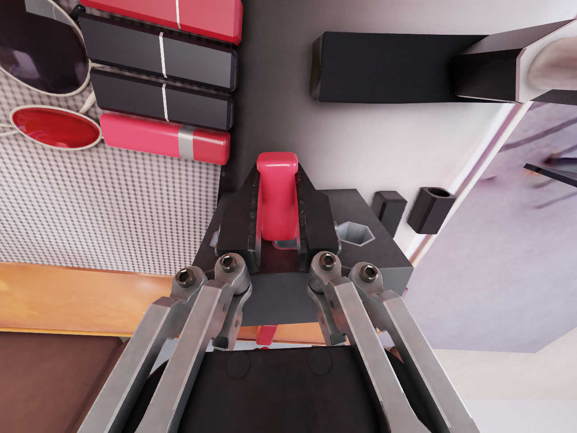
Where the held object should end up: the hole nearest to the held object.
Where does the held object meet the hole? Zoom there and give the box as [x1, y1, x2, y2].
[200, 120, 360, 280]
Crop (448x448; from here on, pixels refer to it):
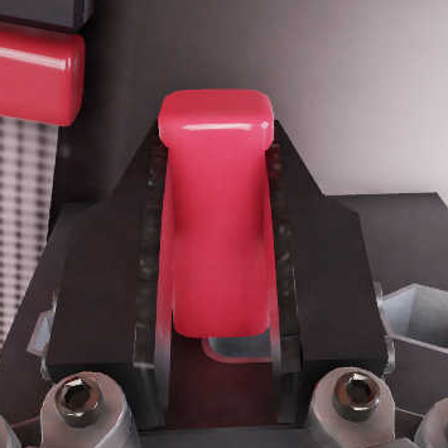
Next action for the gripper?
Swing the held object's tail end 2.4° nearer to the camera, pivoting on its leading end. Shift the held object 8.6 mm to the right and 1.5 mm nearer to the camera. Then guide it straight in.
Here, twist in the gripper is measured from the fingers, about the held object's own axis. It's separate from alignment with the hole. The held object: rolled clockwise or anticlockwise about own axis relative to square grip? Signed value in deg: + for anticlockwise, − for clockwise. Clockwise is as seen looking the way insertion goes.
-0.5
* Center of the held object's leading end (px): (221, 309)
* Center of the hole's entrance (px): (260, 322)
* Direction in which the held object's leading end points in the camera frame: [0.00, 0.86, 0.51]
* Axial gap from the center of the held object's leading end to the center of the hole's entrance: 2.7 mm
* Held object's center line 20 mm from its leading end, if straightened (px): (219, 230)
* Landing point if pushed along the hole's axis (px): (222, 318)
